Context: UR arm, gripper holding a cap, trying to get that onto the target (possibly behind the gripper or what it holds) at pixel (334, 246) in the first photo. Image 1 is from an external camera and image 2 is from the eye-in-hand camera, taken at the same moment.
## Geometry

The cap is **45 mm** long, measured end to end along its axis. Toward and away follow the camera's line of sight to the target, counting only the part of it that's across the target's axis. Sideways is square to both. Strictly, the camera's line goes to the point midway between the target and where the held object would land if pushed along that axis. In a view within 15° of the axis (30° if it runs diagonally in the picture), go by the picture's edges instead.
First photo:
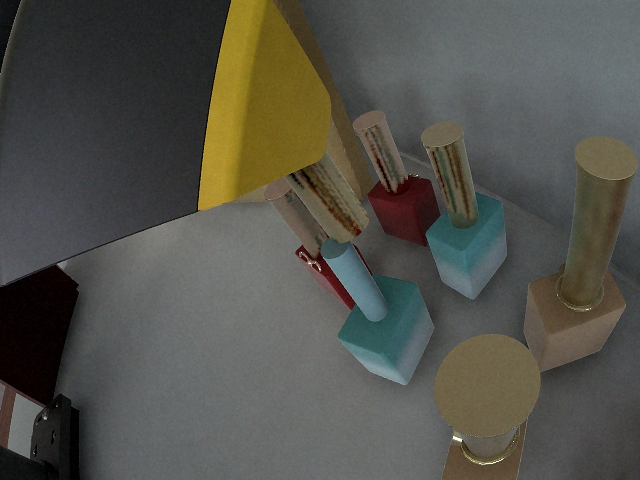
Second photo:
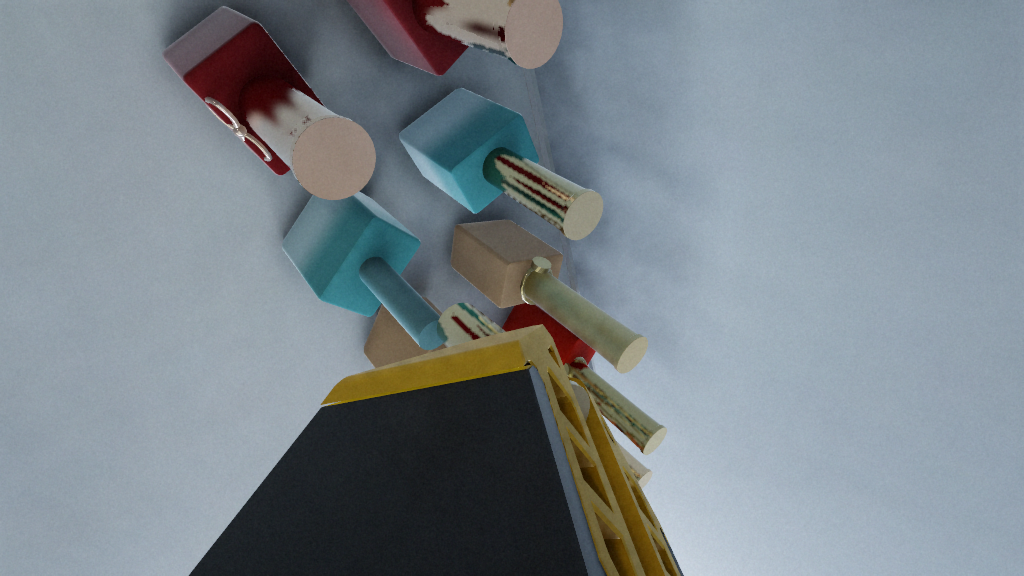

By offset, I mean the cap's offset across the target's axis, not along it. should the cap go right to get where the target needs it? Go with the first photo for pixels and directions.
no

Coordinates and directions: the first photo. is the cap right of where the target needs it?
yes

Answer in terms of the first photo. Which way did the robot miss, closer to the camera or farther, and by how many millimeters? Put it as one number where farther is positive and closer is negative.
+0.9 mm

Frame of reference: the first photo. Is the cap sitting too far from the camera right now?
Yes

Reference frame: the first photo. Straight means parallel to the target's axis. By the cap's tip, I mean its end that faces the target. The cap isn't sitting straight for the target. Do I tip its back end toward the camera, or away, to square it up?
Toward

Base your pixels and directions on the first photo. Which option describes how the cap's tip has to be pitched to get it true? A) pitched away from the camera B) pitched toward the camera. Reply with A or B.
A

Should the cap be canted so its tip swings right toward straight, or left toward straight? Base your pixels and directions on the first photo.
Left
